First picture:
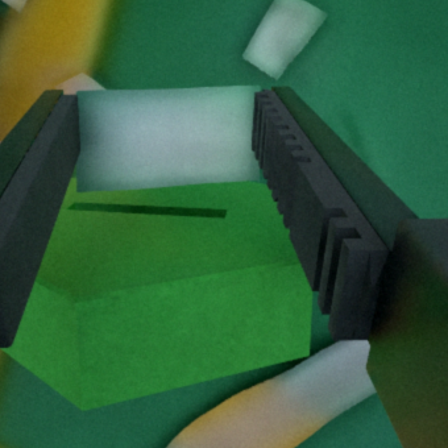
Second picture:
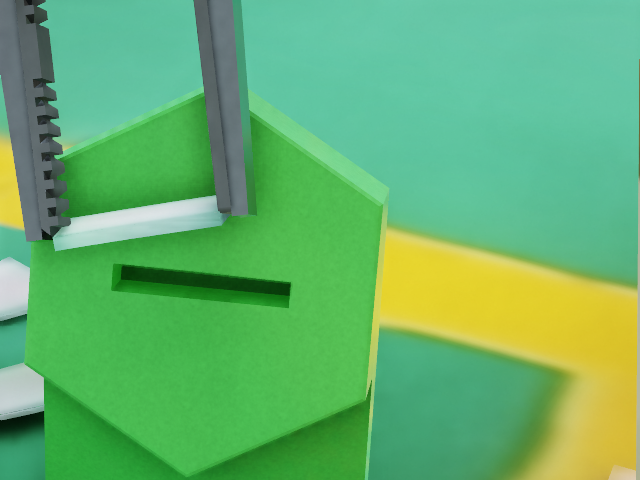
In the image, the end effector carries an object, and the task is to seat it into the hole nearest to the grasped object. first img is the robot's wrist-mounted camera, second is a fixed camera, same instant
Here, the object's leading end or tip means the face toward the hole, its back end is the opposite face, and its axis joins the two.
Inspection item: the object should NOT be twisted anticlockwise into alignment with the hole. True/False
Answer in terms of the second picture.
True

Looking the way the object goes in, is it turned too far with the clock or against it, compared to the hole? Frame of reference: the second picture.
Against it

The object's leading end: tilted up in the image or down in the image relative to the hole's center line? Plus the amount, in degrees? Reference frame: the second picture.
1.3° up

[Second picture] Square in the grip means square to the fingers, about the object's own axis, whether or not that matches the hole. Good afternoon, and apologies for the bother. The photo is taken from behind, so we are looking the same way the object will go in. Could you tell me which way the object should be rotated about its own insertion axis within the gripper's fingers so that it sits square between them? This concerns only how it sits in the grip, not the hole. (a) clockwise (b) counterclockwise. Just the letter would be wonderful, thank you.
a

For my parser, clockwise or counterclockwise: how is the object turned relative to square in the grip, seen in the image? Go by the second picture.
counterclockwise

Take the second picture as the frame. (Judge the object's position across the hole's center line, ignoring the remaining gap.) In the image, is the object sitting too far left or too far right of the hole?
Left

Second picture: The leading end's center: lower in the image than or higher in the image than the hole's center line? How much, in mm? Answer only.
20 mm higher

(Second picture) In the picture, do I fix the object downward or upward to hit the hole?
Fix it downward in the picture.
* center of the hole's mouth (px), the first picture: x=145, y=209
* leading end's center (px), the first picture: x=168, y=187
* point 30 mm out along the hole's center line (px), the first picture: x=141, y=92
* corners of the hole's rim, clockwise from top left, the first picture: x=65, y=209, x=75, y=202, x=227, y=209, x=224, y=218
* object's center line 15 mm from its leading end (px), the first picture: x=166, y=115
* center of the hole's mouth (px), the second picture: x=200, y=285
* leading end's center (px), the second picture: x=153, y=211
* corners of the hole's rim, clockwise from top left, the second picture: x=113, y=263, x=291, y=281, x=288, y=309, x=111, y=290
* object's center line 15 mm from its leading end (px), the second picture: x=143, y=225
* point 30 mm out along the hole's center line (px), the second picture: x=180, y=315
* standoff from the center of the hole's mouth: 12 mm
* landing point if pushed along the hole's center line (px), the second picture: x=162, y=201
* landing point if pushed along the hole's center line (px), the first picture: x=169, y=240

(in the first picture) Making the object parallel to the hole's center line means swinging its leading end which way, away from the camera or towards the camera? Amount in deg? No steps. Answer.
1.4° away
